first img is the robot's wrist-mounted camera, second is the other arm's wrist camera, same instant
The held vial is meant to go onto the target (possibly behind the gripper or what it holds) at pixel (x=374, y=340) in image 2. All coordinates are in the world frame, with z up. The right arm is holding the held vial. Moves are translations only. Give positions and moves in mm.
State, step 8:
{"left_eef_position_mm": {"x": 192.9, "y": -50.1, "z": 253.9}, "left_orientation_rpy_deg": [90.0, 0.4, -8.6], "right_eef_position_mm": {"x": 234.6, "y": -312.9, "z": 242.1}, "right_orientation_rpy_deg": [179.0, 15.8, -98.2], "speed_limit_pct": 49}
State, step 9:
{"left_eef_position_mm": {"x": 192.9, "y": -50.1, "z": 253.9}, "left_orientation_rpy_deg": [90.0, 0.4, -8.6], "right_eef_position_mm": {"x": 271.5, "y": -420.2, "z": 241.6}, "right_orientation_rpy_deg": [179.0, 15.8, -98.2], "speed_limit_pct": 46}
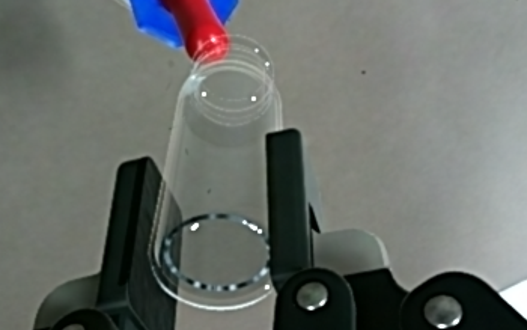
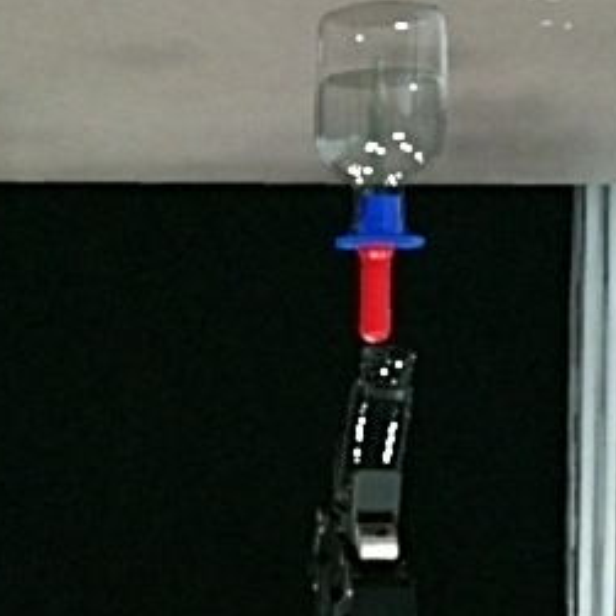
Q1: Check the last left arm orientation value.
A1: [90.0, 0.4, -8.6]
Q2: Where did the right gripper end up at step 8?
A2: {"x": 234.6, "y": -312.9, "z": 242.1}
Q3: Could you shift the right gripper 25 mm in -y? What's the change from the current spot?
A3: {"x": 0.0, "y": -25.0, "z": 0.0}
